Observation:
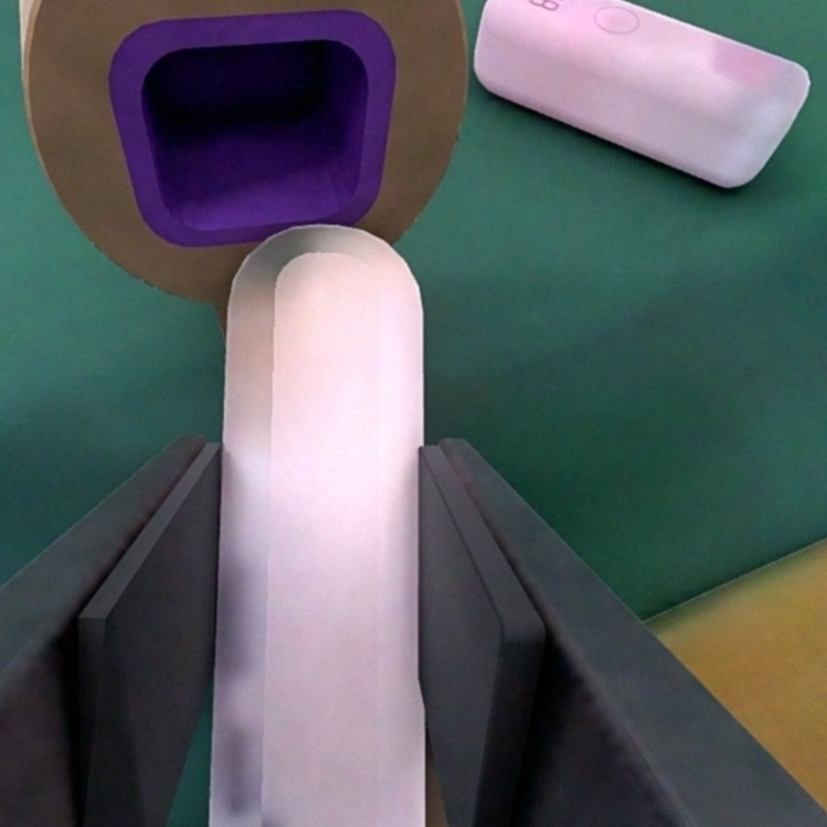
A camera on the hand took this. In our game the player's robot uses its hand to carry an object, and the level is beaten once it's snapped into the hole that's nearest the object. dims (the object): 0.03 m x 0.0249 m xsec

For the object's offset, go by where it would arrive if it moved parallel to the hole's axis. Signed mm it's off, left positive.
-5.5 mm

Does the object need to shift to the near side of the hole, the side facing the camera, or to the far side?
near

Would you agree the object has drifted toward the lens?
No

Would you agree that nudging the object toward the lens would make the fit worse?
No

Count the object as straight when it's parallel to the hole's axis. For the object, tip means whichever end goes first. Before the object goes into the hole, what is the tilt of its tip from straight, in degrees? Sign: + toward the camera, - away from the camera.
+12°

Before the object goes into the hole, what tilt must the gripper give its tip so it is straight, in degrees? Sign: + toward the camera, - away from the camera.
-12°

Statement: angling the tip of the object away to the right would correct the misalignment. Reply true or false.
false

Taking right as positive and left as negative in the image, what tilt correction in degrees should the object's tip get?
-15°

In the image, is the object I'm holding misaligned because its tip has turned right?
Yes

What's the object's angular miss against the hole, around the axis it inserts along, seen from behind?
2 degrees counterclockwise

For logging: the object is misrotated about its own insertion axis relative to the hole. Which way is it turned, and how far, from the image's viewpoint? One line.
counterclockwise 2 degrees

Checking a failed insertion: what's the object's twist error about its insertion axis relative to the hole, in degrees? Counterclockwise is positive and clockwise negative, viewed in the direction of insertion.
2°

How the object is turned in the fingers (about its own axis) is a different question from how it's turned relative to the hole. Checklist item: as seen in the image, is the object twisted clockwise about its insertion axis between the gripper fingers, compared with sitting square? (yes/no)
Yes

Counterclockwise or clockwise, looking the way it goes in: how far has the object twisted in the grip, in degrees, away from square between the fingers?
clockwise, 3 degrees
